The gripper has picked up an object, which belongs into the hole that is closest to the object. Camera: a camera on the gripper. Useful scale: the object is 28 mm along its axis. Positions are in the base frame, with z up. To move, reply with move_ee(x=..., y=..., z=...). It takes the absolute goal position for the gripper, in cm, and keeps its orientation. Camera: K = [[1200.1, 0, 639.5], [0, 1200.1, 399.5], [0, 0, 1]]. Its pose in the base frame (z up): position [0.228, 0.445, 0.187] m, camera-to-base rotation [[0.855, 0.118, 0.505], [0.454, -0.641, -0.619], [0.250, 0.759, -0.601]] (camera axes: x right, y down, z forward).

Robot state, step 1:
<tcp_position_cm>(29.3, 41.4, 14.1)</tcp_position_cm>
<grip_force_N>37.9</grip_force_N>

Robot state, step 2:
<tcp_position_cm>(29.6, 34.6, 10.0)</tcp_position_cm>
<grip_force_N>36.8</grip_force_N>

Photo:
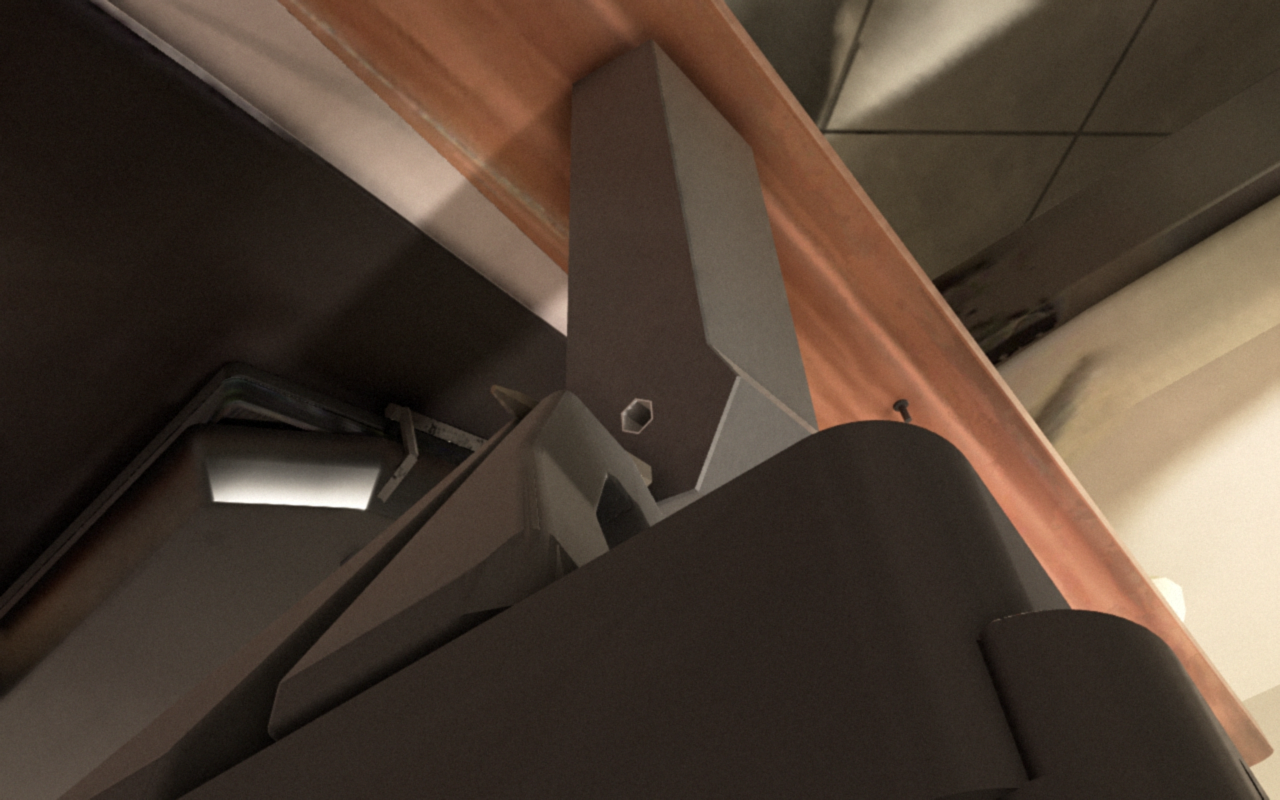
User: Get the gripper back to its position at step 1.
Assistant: move_ee(x=29.3, y=41.4, z=14.1)
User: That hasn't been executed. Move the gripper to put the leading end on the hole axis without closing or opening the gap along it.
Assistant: move_ee(x=29.6, y=34.7, z=8.8)
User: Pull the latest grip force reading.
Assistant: 36.8 N
